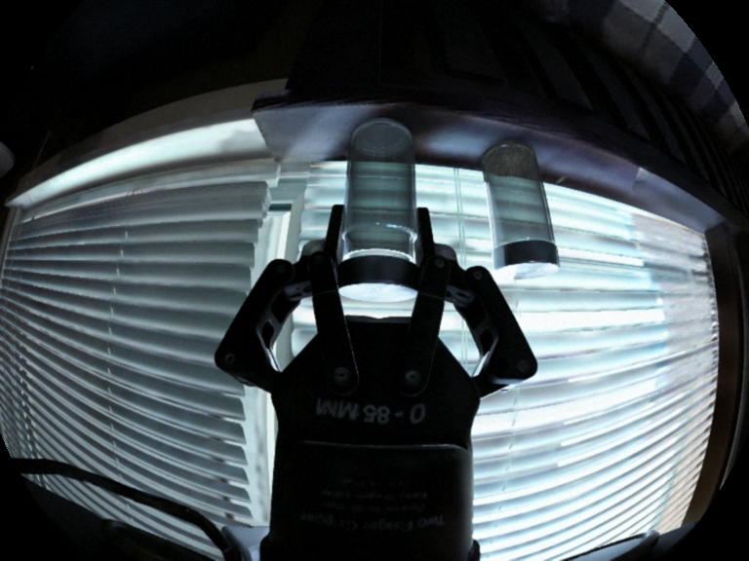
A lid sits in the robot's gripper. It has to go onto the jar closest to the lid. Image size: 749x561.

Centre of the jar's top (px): (378, 260)
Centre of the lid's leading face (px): (378, 269)
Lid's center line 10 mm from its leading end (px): (378, 287)
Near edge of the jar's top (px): (378, 248)
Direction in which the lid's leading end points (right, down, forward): [0.04, -0.96, 0.27]
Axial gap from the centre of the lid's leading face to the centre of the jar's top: 5 mm
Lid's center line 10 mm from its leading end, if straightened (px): (378, 287)
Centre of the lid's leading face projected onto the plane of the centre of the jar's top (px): (378, 260)
